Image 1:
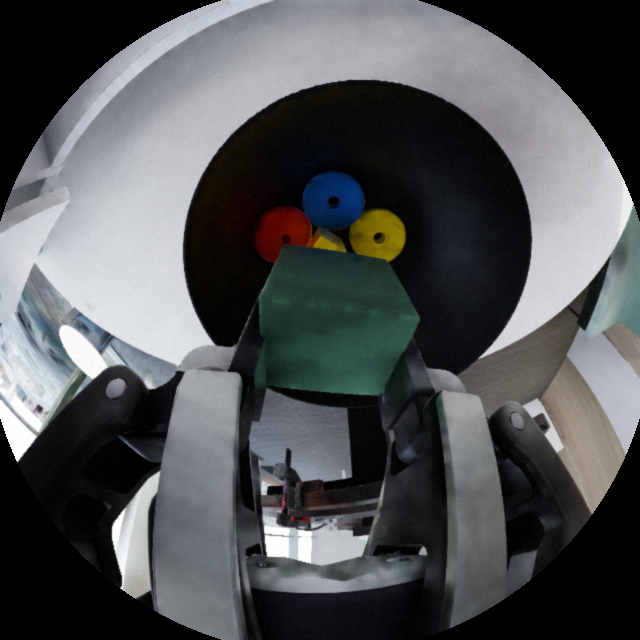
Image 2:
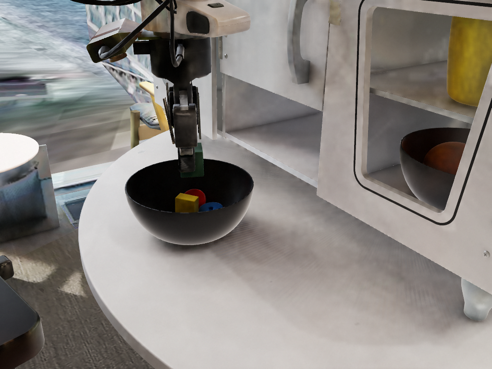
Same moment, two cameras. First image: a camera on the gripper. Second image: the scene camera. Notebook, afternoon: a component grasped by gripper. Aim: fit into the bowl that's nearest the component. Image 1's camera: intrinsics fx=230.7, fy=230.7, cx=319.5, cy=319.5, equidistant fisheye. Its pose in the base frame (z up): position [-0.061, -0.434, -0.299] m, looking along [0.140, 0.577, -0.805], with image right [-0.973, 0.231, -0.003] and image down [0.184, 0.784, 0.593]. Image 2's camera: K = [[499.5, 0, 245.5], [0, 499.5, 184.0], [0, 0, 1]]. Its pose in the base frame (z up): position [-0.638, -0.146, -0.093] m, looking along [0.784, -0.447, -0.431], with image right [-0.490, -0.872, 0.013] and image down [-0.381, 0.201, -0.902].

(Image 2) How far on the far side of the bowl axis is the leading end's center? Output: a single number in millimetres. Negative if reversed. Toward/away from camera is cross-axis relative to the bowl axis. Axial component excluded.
22

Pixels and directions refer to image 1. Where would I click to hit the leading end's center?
(329, 288)

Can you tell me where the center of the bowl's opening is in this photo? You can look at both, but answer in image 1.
(379, 296)

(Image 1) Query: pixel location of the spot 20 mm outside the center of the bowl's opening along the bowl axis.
(391, 325)

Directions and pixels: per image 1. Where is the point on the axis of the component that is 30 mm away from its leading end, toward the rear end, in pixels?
(331, 342)

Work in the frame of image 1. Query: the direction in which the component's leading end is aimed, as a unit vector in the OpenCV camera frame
[0.02, -0.60, 0.80]

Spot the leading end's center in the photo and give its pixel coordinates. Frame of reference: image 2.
(191, 171)

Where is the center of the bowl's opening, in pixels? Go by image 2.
(190, 182)

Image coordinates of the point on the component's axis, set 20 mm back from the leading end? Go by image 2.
(191, 158)

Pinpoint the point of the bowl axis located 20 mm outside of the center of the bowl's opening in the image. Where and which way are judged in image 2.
(189, 168)

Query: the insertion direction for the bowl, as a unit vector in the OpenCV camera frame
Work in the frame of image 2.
[-0.01, 0.90, 0.43]

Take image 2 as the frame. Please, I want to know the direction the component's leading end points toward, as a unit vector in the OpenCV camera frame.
[0.00, 0.91, 0.42]

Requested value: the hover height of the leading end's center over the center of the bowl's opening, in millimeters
6 mm

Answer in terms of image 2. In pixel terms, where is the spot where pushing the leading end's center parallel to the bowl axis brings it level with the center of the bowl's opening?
(192, 175)

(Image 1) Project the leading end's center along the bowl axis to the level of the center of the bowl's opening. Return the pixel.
(329, 281)

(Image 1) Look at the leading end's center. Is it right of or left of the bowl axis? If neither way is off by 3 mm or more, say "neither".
Left

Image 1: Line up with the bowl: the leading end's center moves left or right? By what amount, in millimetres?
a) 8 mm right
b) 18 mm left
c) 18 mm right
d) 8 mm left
c
